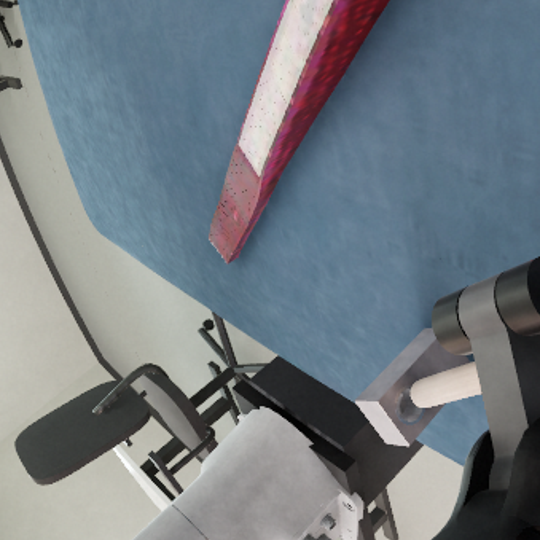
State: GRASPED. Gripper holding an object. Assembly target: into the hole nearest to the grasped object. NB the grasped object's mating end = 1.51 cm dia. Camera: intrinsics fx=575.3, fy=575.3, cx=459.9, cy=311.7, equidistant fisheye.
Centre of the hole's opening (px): (410, 405)
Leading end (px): (420, 394)
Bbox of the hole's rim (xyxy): [396, 388, 422, 421]
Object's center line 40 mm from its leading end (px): (471, 382)
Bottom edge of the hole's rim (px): (409, 421)
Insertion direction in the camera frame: [-0.68, 0.10, 0.73]
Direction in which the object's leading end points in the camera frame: [-0.64, 0.25, 0.73]
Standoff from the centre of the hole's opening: 5.6 mm
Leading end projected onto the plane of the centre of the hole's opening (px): (413, 394)
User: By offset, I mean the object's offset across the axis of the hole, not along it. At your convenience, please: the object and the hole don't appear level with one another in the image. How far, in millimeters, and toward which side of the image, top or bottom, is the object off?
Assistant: Toward the top, 5.6 mm
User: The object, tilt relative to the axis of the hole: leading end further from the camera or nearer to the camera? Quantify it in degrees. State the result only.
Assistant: Further, 3°
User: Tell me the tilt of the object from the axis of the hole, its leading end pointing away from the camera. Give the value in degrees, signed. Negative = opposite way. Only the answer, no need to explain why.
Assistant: 3
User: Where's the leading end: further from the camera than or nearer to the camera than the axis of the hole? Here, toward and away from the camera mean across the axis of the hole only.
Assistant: Further
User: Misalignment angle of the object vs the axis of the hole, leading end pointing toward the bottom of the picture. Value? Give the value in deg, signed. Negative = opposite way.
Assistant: 8
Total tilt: 9°
